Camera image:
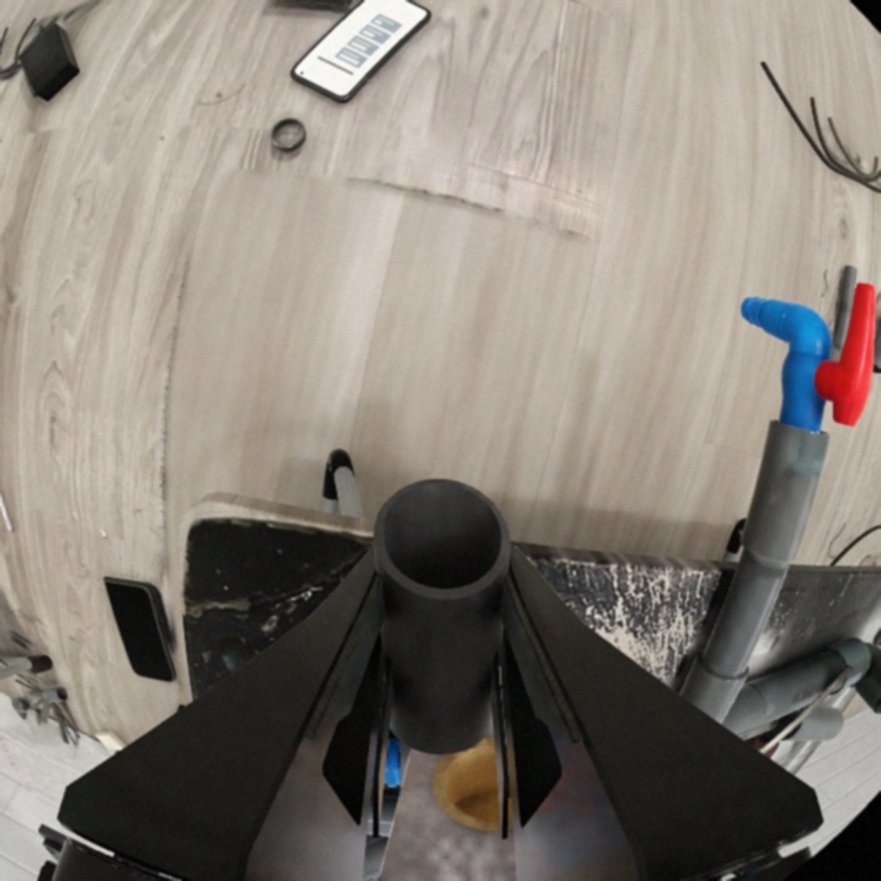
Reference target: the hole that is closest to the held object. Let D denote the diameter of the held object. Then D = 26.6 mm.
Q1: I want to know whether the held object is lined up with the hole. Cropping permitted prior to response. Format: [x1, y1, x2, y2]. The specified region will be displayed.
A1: [200, 411, 670, 881]
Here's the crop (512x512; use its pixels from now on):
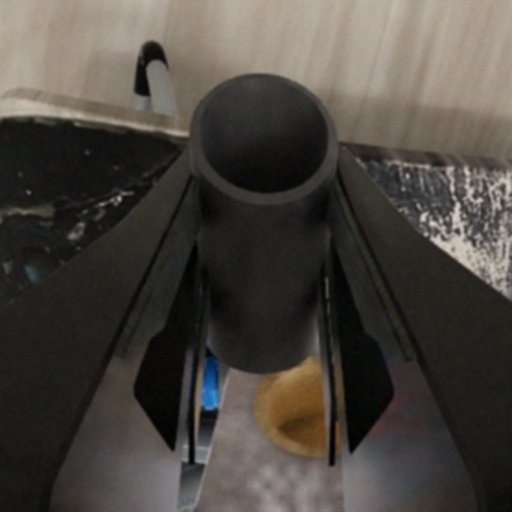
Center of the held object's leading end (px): (261, 331)
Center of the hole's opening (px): (319, 403)
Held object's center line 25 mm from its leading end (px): (262, 253)
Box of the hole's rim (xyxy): [265, 364, 372, 446]
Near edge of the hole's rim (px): (318, 446)
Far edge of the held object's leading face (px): (266, 293)
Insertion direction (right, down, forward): [0.01, 0.97, 0.24]
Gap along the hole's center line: 32.4 mm
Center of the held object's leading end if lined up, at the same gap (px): (328, 331)
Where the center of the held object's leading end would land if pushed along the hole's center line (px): (262, 402)
